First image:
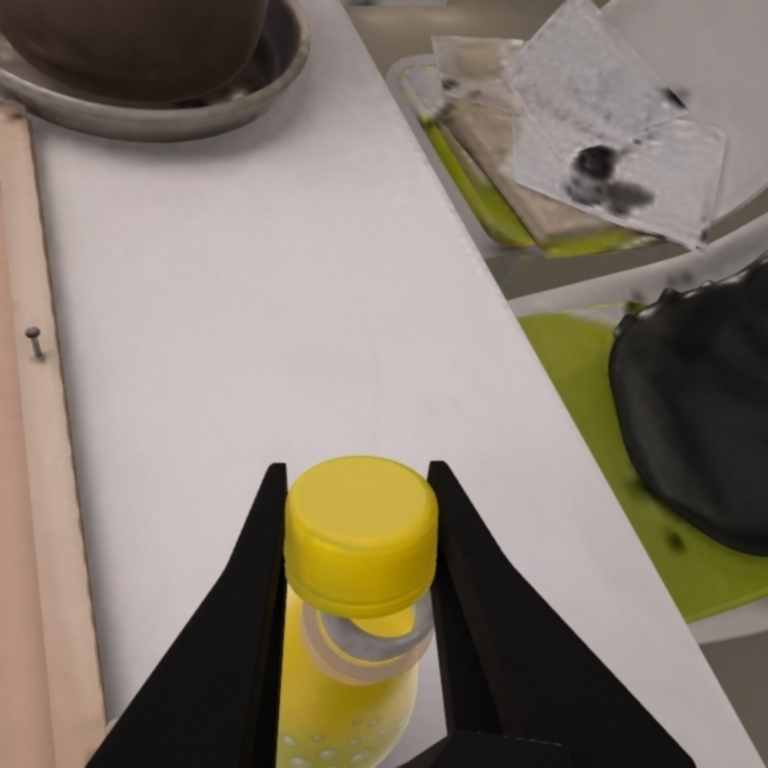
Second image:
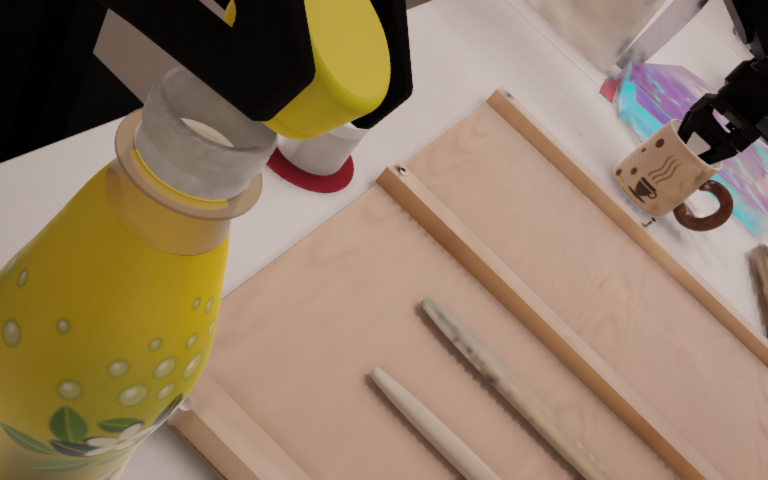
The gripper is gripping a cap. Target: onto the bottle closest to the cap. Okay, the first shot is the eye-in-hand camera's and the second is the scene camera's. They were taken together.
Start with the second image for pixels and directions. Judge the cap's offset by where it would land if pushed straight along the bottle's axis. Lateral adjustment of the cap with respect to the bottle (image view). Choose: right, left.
Left
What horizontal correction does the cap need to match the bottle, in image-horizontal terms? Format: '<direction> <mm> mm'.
left 6 mm
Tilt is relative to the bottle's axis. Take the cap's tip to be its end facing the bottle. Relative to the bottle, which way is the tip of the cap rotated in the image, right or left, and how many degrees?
Left, 26 degrees
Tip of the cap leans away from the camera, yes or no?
Yes
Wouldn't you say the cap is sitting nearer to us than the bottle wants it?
No
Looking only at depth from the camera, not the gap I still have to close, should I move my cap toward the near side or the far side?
Toward the near side.
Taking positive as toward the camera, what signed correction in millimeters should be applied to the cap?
+6 mm
